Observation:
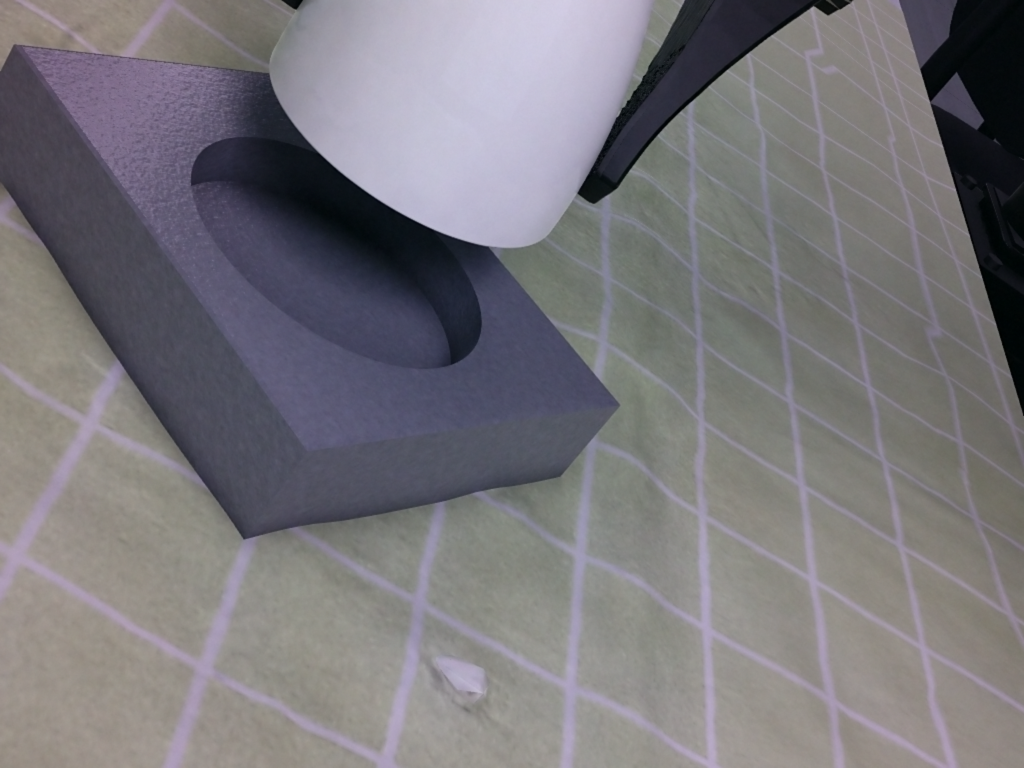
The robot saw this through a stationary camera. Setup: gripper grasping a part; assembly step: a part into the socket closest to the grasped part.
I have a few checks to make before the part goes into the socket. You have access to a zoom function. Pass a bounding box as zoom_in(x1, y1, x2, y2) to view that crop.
zoom_in(70, 0, 610, 540)
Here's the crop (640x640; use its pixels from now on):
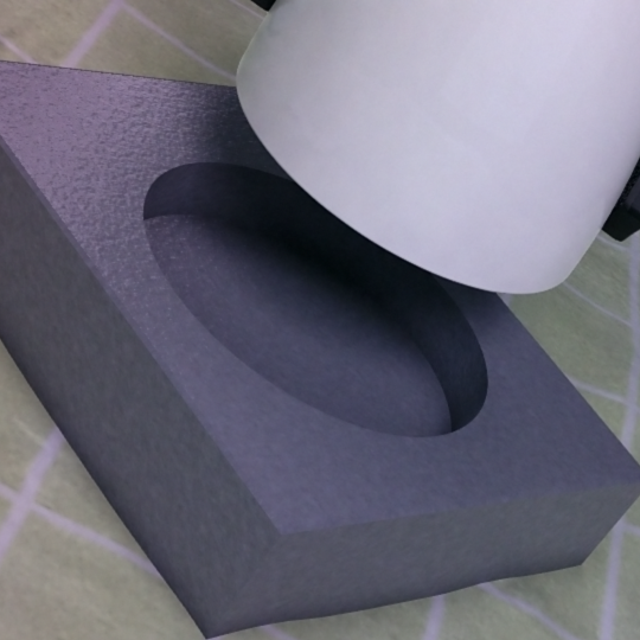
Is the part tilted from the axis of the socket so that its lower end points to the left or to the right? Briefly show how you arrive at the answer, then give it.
Lower end at (408, 166)
30 mm back along its center line: (484, 45)
If it were straight, that would be at (489, 47)
The difference has a component of 4.4 px to the left
At about 5.3 px/mm, that's 4.4 / 5.3 = 0.8 mm
Its rear end leans asin(0.8 / 30) = 2° that way, so its lower end points to the right
So: right
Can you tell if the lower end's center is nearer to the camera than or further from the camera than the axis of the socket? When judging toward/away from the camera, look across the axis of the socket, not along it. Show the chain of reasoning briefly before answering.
Lower end at (408, 166), socket at (321, 294)
Gap along the axis ≈ 25.5 mm
Pushed straight in, it lands at (343, 261)
Its miss has a component of 39.5 px further from the camera
Scale that way ≈ 2.31 px/mm
Offset = 39.5 / 2.31 = 17.1 mm
So: further
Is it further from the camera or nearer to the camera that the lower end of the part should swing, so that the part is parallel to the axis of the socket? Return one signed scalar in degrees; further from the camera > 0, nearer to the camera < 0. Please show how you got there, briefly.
If it were straight, the part would be seen about 66° from end-on
It's seen about 65° from end-on
Its rear end leans 66 - 65 = 1° nearer to the camera, so its lower end points further from the camera
So: -1
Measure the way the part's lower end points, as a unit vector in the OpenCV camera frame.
[-0.52, 0.69, 0.50]
